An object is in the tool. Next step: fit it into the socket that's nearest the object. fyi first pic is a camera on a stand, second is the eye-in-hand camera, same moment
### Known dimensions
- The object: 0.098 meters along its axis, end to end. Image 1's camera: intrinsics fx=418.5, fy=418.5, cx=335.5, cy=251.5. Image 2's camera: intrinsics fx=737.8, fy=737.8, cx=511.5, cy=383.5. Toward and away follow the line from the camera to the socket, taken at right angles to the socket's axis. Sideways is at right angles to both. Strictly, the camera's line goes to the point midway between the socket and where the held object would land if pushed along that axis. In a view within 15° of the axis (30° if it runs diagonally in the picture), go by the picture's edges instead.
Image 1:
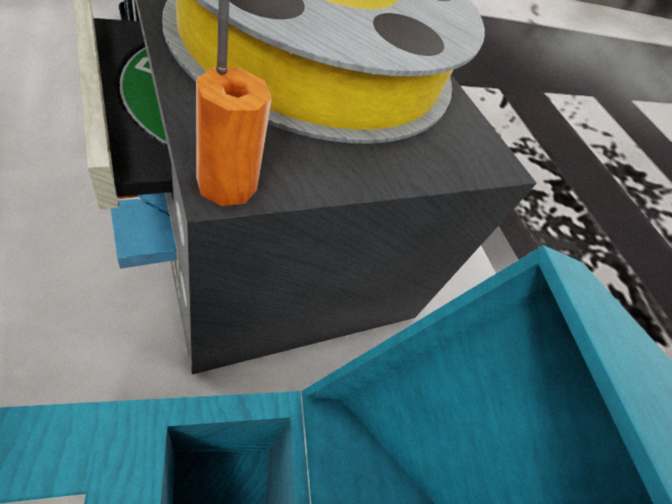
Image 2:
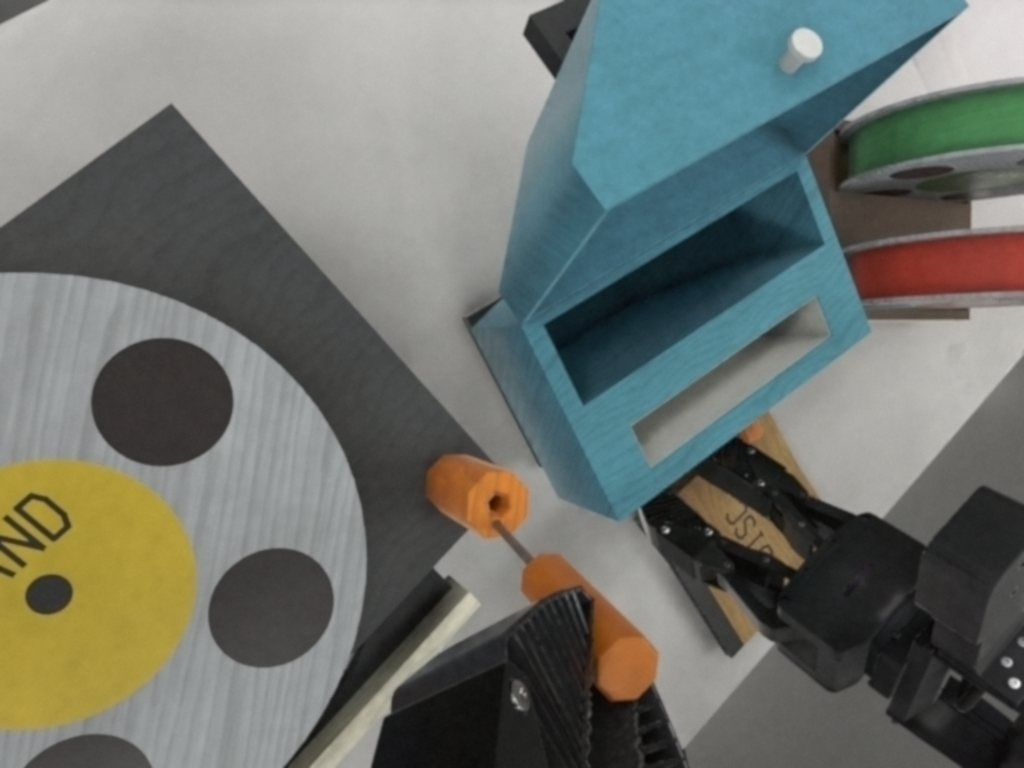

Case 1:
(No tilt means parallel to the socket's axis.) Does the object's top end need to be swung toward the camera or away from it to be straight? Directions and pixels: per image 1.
The top end needs to be swung toward the camera.
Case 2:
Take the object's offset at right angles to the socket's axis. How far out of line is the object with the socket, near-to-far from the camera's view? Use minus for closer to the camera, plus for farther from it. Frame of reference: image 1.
+4.1 mm
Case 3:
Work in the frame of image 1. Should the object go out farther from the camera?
No
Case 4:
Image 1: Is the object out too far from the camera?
Yes
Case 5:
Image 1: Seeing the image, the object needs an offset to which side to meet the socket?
The right
